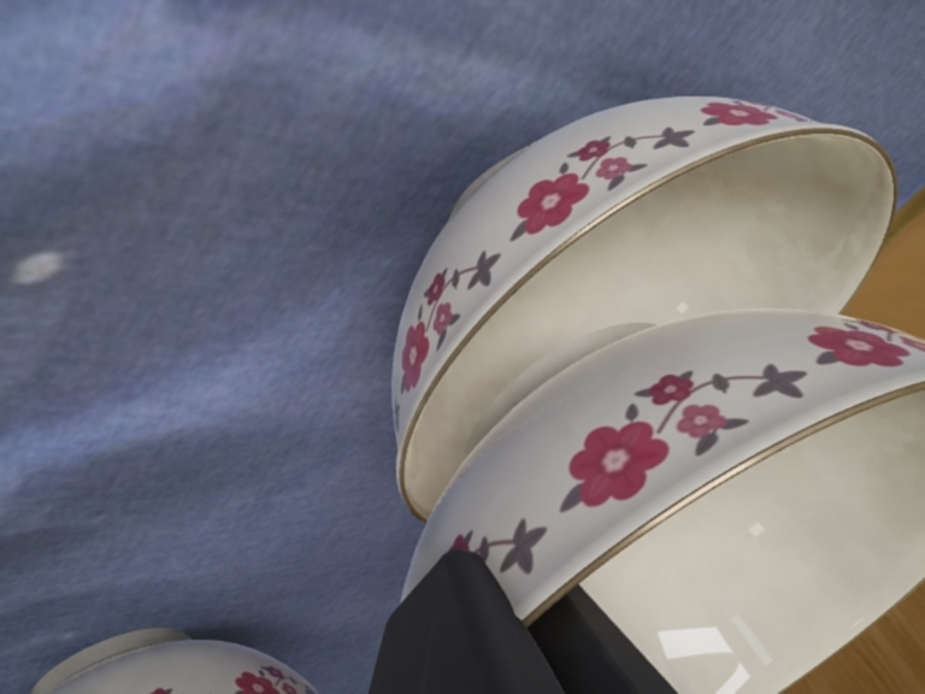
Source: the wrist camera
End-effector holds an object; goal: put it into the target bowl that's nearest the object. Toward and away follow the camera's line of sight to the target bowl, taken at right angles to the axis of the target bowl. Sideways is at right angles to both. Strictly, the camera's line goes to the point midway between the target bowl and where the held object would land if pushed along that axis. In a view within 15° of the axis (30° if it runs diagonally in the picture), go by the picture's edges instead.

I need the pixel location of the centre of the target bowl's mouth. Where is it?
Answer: (656, 364)

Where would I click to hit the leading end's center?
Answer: (577, 418)

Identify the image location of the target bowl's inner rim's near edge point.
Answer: (582, 238)

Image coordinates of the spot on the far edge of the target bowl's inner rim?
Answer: (700, 440)

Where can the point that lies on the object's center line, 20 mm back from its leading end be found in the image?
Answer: (652, 524)

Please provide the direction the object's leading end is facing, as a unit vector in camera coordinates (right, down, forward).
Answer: [-0.44, -0.67, 0.60]

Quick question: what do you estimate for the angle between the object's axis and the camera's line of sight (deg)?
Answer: 61

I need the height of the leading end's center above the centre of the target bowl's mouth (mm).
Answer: 4.6

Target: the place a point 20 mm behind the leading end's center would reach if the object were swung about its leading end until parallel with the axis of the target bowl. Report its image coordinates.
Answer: (653, 529)

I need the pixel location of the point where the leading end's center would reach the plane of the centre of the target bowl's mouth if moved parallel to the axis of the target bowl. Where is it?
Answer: (561, 395)

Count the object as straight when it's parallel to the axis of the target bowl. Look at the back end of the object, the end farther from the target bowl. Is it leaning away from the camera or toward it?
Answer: Toward it

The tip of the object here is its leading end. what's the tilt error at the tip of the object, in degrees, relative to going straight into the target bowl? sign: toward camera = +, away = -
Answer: -6°

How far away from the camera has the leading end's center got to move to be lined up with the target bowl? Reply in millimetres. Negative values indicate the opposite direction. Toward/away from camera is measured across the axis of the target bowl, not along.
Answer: +11.3
